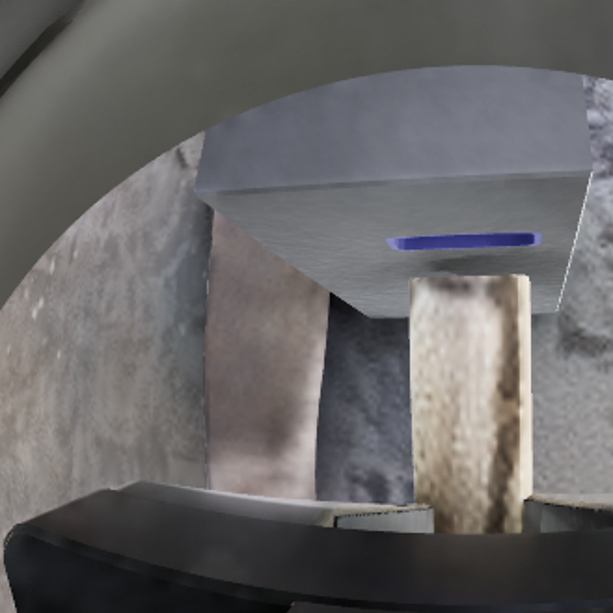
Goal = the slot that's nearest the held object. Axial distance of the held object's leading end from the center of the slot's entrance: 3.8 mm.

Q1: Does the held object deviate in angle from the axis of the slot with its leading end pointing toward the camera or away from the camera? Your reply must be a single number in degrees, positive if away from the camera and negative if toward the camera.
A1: -13

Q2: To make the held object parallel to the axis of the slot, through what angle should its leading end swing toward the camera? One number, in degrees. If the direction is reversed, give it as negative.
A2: -13

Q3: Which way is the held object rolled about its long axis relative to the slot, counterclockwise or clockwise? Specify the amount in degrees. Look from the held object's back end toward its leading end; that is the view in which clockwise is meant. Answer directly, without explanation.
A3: counterclockwise, 22 deg

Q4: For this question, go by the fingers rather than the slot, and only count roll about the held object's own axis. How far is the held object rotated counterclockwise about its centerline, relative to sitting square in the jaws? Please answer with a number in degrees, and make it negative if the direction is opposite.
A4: 27

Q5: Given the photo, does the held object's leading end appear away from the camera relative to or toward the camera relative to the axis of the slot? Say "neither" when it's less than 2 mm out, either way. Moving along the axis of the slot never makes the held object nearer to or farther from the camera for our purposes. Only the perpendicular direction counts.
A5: away

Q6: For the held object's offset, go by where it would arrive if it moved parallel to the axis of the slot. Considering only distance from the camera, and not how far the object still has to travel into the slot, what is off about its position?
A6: It is too far from the camera

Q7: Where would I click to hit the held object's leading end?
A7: x=466, y=276

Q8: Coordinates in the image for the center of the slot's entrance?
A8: x=463, y=241

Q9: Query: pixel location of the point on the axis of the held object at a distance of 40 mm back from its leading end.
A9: x=470, y=495

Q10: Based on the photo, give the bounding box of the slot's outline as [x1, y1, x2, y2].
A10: [392, 233, 534, 249]

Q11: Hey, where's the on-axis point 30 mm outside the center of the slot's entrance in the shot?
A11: x=465, y=429

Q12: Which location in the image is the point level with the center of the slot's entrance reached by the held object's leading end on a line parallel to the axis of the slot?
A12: x=466, y=256
